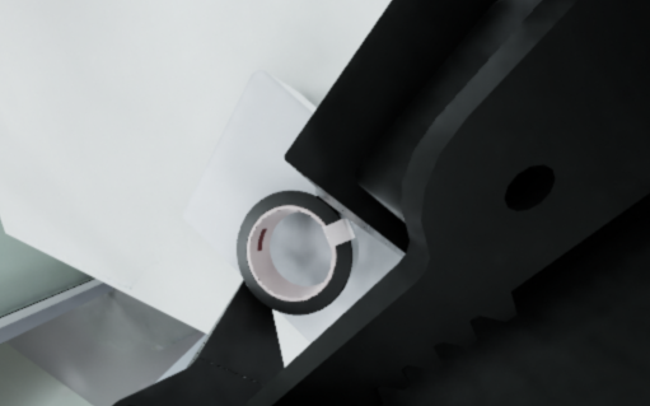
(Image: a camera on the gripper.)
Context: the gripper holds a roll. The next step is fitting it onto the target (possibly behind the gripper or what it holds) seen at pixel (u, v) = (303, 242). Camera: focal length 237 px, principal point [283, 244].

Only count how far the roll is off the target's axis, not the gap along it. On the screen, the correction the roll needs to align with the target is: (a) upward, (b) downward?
(b) downward

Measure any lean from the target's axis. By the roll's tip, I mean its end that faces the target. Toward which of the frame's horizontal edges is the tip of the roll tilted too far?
Toward the bottom edge

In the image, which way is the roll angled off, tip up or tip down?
Tip down

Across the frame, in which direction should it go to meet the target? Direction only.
left

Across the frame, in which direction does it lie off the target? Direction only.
right
